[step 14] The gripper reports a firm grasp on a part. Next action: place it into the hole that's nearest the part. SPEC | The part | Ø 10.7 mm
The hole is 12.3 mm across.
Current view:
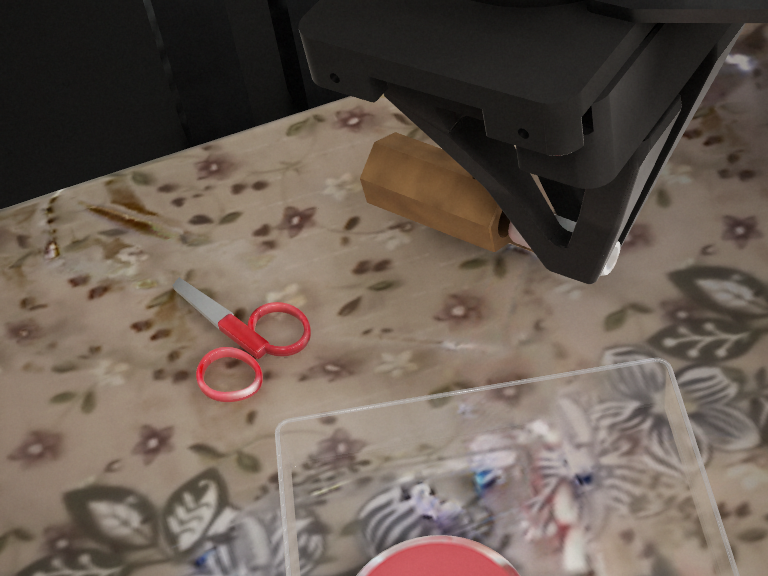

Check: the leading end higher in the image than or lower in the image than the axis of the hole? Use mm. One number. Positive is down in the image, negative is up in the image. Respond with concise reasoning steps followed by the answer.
Leading end at (517, 221), hole at (509, 215)
Gap along the axis ≈ 1.7 mm
Pushed straight in, it lands at (511, 219)
Its miss has a component of 2.9 px down in the image
Scale that way ≈ 3.76 px/mm
Offset = 2.9 / 3.76 = 0.8 mm
Answer: 0.8

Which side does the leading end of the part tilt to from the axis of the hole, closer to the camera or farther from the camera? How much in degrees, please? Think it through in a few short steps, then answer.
Leading end at (517, 221)
20 mm back along its center line: (583, 247)
If it were straight, that would be at (583, 246)
The difference has a component of 0.0 px farther from the camera
At about 1.26 px/mm, that's 0.0 / 1.26 = 0.0 mm
Its rear end leans asin(0.0 / 20) = 0° that way
Answer: 0 deg
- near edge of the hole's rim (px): (501, 212)
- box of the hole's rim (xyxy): [498, 193, 521, 237]
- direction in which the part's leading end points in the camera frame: [-0.83, -0.36, 0.44]
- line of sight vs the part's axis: 68 deg
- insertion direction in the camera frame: [-0.83, -0.35, 0.44]
